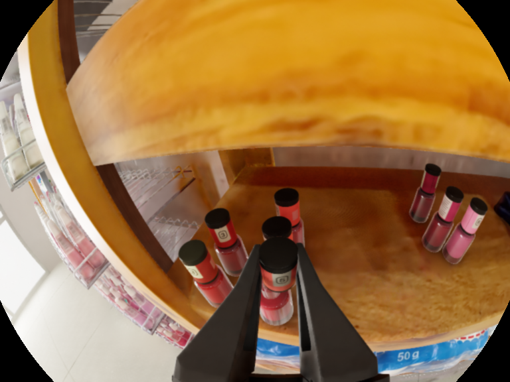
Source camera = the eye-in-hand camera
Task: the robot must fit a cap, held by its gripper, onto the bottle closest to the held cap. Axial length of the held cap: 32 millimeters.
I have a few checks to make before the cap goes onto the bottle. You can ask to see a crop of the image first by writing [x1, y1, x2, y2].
[230, 220, 330, 320]
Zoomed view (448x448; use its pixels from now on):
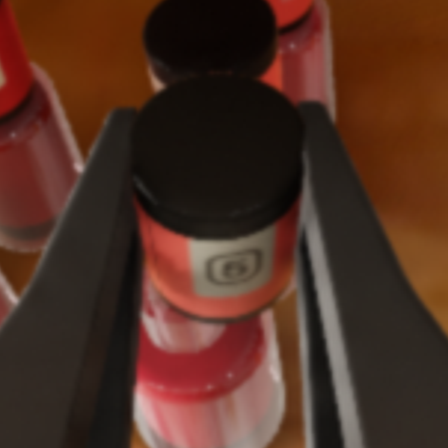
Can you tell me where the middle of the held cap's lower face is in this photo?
(221, 259)
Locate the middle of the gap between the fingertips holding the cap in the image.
(217, 127)
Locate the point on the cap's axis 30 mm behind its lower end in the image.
(217, 147)
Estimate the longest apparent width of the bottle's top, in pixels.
87 px
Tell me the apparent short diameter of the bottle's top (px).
71 px
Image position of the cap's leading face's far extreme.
(207, 199)
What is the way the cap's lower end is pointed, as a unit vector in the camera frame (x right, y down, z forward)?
[0.12, 0.80, 0.59]
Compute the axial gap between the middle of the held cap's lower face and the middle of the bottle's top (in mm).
4 mm
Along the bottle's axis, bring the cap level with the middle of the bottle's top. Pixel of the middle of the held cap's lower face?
(223, 272)
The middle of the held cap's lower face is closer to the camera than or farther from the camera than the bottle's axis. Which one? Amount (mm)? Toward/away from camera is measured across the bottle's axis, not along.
Farther, 1 mm
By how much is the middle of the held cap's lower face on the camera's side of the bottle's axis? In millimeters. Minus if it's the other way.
-1
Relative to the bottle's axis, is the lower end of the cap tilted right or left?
Left
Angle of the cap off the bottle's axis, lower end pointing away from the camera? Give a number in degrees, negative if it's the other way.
4
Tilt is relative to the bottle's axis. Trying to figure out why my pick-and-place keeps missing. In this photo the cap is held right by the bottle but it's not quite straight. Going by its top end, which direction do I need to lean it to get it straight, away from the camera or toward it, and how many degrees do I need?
Away from the camera, 4°
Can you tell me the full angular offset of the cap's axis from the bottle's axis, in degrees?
6 deg
